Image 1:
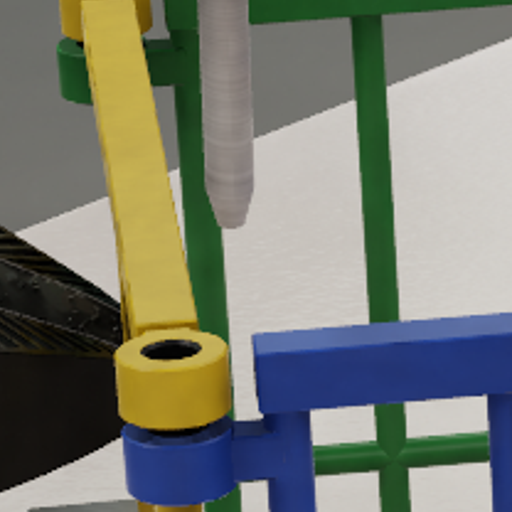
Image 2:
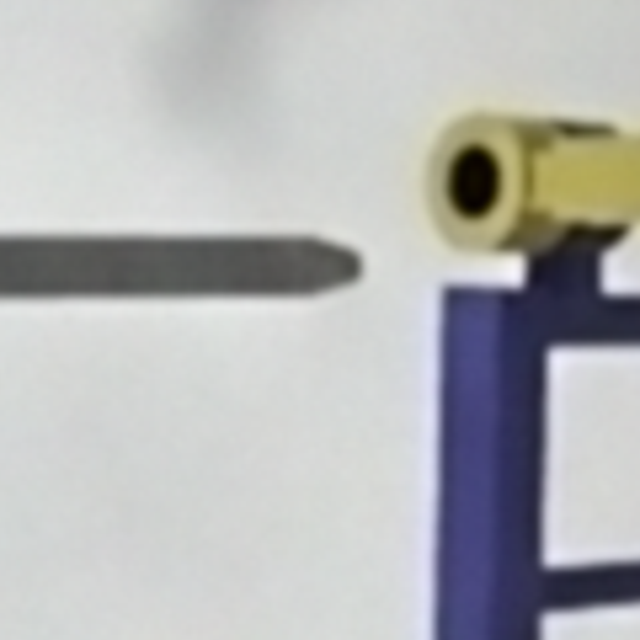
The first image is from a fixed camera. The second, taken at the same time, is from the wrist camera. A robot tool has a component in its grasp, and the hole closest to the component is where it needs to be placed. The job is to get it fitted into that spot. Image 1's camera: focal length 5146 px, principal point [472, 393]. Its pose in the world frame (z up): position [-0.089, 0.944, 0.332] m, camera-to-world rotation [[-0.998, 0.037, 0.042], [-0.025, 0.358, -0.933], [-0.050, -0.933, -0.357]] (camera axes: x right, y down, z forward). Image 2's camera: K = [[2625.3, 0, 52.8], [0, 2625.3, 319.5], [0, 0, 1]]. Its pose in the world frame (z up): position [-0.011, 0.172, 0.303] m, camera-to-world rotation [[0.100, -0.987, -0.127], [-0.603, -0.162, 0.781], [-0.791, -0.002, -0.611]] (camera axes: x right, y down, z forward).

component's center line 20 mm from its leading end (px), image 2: [169, 266]
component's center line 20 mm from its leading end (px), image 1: [225, 78]
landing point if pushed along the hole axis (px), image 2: [471, 268]
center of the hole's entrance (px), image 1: [171, 349]
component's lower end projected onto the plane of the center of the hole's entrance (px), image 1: [240, 344]
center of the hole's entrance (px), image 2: [473, 182]
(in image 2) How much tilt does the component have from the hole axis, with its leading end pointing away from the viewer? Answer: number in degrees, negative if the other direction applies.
-11
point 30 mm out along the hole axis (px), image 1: [153, 117]
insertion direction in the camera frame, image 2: [0.79, 0.00, 0.61]
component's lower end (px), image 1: [231, 222]
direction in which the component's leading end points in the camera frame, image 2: [0.90, -0.01, 0.44]
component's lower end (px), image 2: [354, 266]
